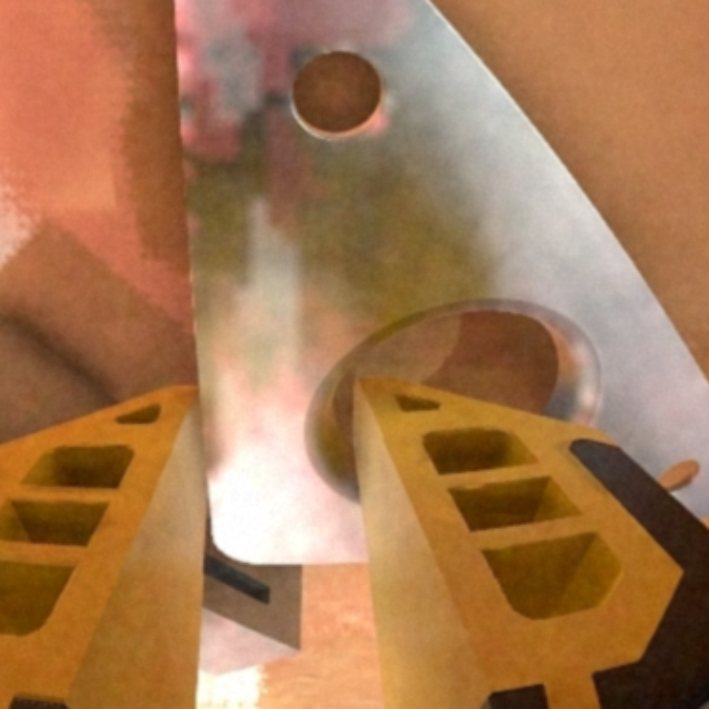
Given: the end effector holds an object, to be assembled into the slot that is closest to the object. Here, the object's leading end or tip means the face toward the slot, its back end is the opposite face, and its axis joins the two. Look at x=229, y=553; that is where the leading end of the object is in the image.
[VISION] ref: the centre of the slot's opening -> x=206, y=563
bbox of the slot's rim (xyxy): [131, 512, 270, 606]
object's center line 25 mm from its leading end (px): x=338, y=492
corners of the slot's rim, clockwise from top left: x=135, y=512, x=270, y=587, x=269, y=606, x=131, y=533
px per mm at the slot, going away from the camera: 3.5
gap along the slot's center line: 11.1 mm
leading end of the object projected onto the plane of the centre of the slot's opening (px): x=187, y=570
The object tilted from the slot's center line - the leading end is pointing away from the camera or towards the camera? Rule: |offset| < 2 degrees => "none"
none
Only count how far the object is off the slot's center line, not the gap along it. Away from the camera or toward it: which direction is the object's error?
Toward the camera.
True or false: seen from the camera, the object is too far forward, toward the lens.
True
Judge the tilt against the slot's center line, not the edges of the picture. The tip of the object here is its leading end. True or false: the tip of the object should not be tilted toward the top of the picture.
False
